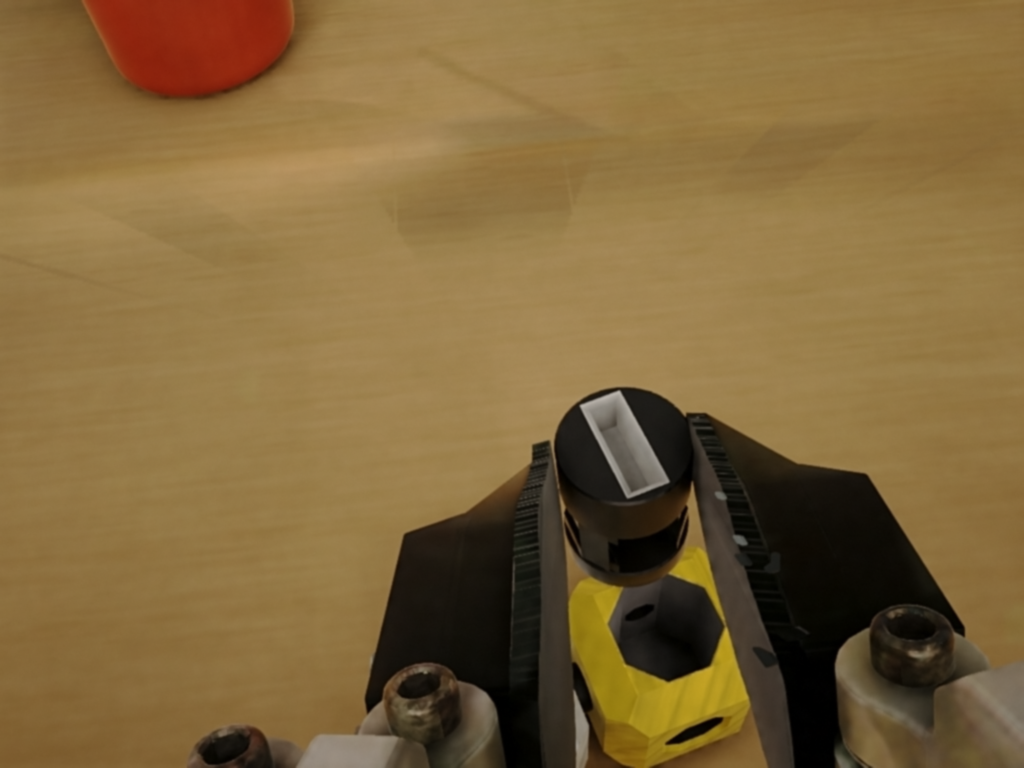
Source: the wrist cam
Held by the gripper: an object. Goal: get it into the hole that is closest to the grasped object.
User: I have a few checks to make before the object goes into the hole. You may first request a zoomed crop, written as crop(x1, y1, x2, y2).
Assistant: crop(430, 338, 860, 768)
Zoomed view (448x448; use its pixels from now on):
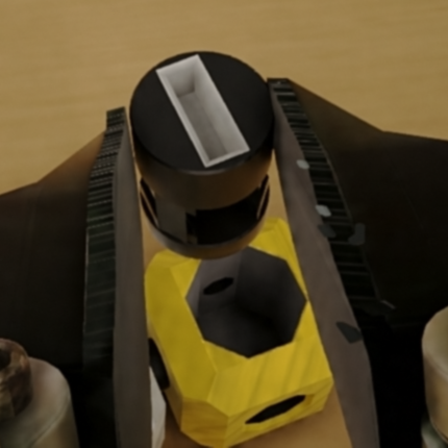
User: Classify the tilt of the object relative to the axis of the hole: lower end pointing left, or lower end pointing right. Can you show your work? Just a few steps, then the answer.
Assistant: Lower end at (204, 207)
20 mm back along its center line: (202, 132)
If it were straight, that would be at (211, 131)
The difference has a component of 8.9 px left
At about 8.36 px/mm, that's 8.9 / 8.36 = 1.1 mm
Its upper end leans asin(1.1 / 20) = 3° that way, so its lower end points right
Final answer: right
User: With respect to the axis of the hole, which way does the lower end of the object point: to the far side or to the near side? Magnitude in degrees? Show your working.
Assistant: Lower end at (204, 207)
20 mm back along its center line: (202, 132)
If it were straight, that would be at (211, 131)
The difference has a component of 1.7 px to the near side
At about 7.14 px/mm, that's 1.7 / 7.14 = 0.2 mm
Its upper end leans asin(0.2 / 20) = 1° that way, so its lower end points to the far side
Final answer: far side, 1 degree
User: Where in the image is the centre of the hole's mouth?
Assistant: (245, 298)
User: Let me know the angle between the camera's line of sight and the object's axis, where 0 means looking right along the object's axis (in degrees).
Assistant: 27 degrees
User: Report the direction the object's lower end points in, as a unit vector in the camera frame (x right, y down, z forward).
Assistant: [0.10, 0.57, 0.81]
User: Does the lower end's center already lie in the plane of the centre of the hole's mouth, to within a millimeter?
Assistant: no
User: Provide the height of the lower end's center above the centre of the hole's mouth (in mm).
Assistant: 30.4 mm
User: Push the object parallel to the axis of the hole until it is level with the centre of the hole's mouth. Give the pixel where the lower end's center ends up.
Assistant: (197, 295)
